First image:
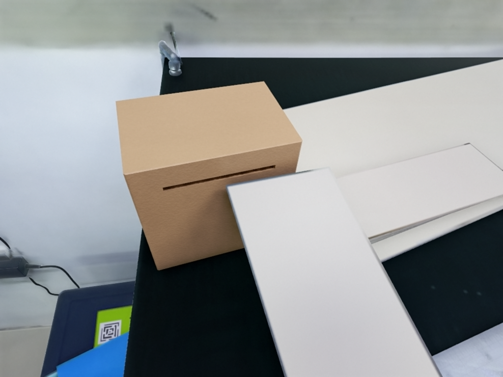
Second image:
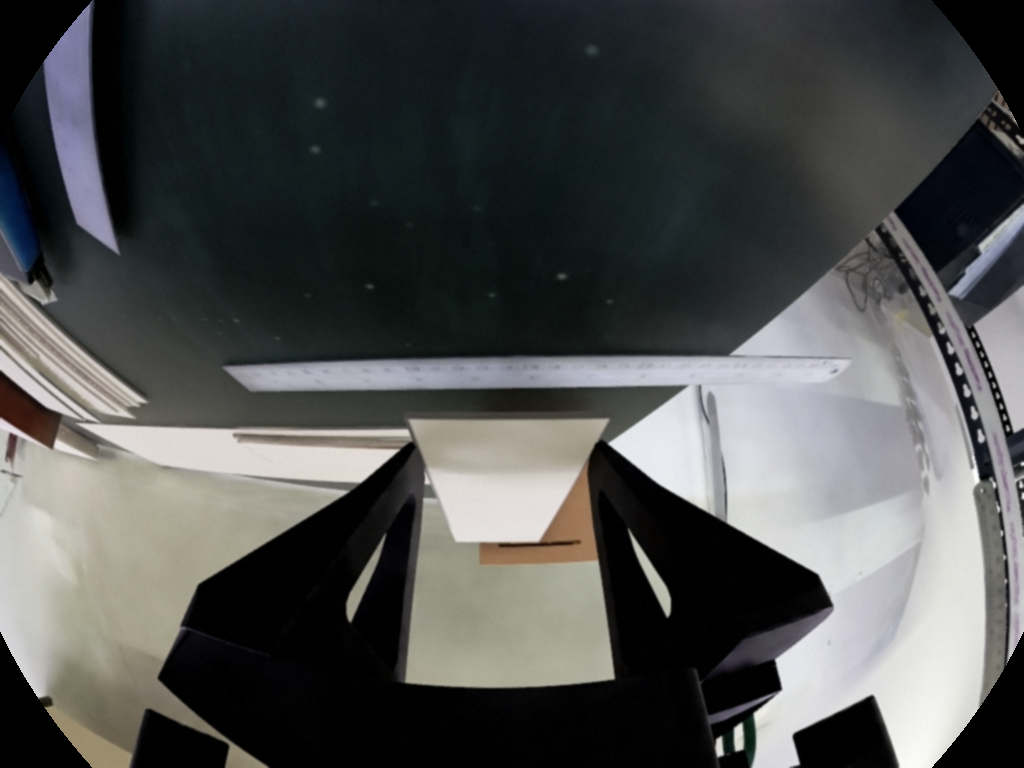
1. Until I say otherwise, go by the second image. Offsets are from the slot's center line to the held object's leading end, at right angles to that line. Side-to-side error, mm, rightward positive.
-26.7 mm

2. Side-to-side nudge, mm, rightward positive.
26.7 mm

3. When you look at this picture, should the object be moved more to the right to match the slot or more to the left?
right

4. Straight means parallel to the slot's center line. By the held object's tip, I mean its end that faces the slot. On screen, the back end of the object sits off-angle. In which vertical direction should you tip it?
Down

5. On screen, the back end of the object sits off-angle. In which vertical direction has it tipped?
Up

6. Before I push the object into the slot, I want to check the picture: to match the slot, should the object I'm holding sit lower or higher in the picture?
lower
